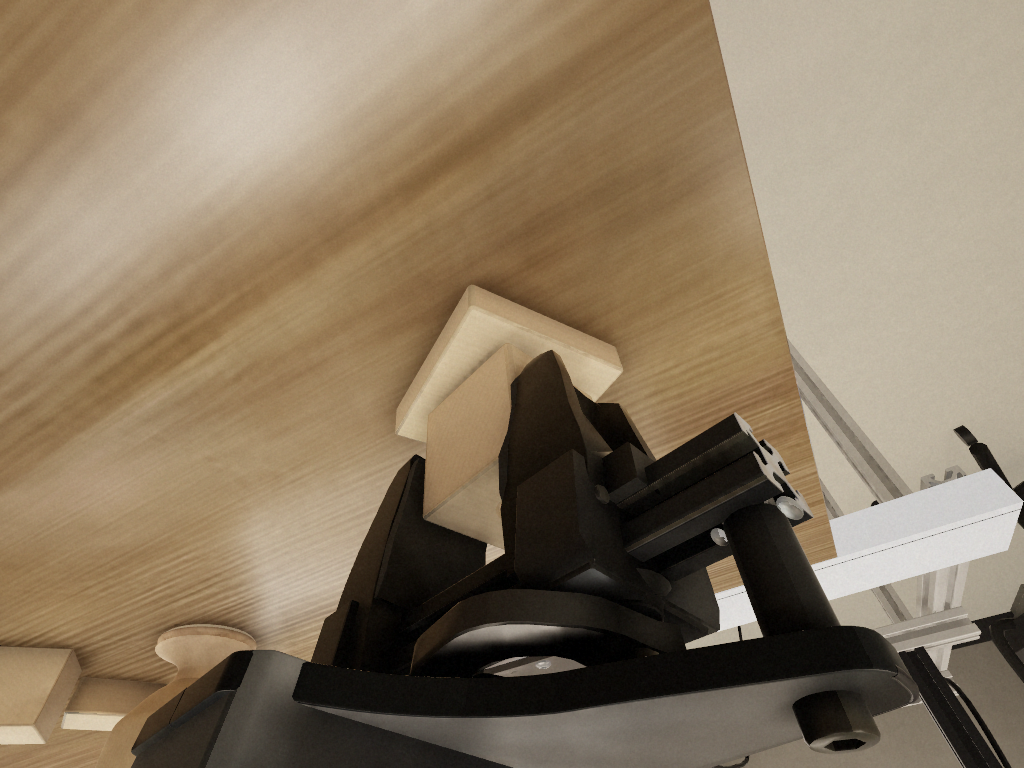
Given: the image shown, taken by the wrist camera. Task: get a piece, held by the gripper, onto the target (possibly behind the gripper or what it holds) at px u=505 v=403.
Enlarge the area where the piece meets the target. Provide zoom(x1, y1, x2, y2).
zoom(310, 230, 800, 720)
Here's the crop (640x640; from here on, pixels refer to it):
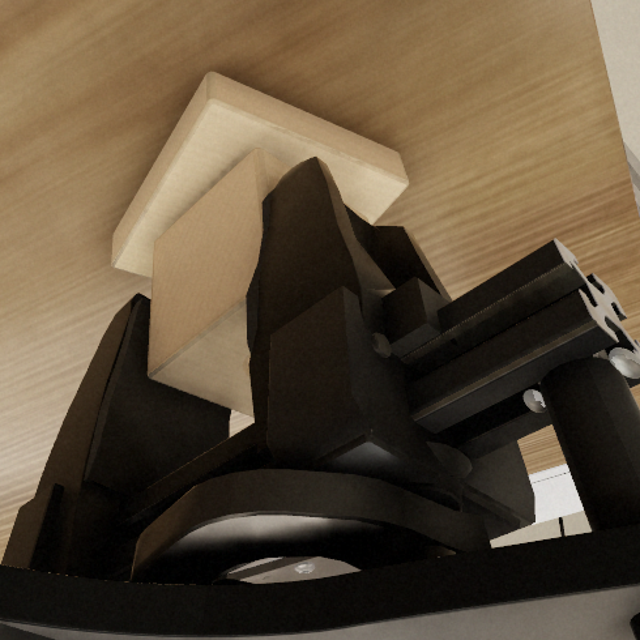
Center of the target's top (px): [255, 227]
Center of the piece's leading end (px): [261, 230]
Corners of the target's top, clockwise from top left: [210, 97], [413, 183], [288, 319], [107, 268]
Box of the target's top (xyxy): [107, 97, 413, 319]
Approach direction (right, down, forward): [-0.09, -0.68, 0.73]
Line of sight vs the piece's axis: 46 deg
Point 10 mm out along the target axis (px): [260, 265]
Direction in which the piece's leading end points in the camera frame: [-0.09, -0.68, 0.73]
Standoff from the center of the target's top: 3 mm
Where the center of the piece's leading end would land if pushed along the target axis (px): [259, 219]
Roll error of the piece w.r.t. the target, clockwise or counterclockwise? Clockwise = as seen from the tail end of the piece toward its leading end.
Clockwise
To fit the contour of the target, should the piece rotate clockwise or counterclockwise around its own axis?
Counterclockwise
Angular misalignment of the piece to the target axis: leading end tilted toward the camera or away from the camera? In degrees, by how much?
0 deg
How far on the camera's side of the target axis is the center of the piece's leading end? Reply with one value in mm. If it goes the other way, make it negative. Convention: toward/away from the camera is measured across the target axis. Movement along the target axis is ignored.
2
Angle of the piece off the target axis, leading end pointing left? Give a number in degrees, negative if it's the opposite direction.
0
